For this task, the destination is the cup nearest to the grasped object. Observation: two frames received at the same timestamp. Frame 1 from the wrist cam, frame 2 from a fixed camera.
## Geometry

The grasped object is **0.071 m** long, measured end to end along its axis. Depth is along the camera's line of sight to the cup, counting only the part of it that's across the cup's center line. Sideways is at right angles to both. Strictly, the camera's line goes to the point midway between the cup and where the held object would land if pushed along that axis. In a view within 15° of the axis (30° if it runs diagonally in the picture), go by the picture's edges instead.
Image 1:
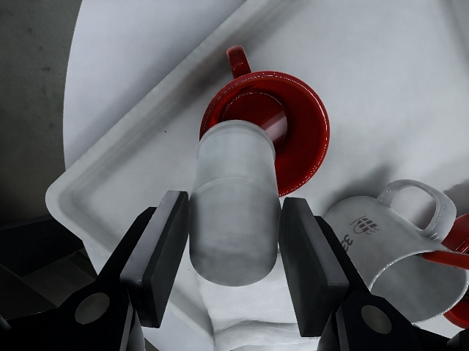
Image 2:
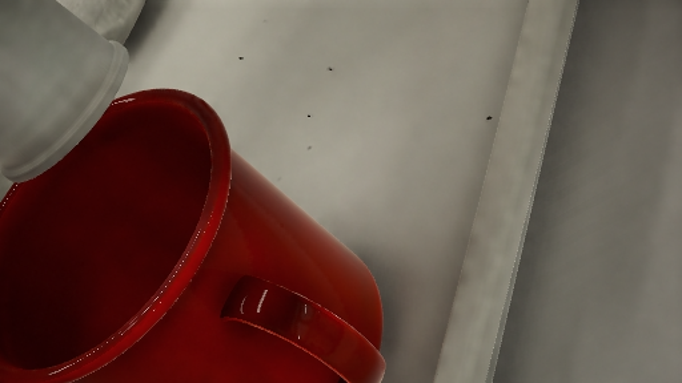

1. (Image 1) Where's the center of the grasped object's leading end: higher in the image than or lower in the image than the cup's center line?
Lower

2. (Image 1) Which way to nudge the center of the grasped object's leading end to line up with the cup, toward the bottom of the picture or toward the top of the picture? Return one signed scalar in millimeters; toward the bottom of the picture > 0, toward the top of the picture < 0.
-3

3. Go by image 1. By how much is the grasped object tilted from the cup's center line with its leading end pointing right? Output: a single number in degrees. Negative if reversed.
1

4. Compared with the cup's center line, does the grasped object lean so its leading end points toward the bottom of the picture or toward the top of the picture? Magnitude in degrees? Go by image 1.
Up, 14°

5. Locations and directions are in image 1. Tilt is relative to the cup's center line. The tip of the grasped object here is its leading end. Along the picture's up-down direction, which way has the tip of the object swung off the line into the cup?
Upward
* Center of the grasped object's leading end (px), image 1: (235, 157)
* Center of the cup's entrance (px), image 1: (264, 143)
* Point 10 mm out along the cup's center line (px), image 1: (266, 146)
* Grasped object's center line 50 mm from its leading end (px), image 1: (234, 219)
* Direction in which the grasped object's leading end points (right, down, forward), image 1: [0.02, -0.56, 0.83]
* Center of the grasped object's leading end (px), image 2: (68, 114)
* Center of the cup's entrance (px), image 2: (87, 231)
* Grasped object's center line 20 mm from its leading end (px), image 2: (11, 65)
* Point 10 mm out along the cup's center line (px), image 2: (62, 211)
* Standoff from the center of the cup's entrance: 26 mm
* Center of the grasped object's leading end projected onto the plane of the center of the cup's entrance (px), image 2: (133, 168)
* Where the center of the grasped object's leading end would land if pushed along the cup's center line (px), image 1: (235, 147)

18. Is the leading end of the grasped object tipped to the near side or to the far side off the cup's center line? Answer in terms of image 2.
Near side

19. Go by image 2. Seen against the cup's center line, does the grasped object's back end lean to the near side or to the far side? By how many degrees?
Far side, 14°
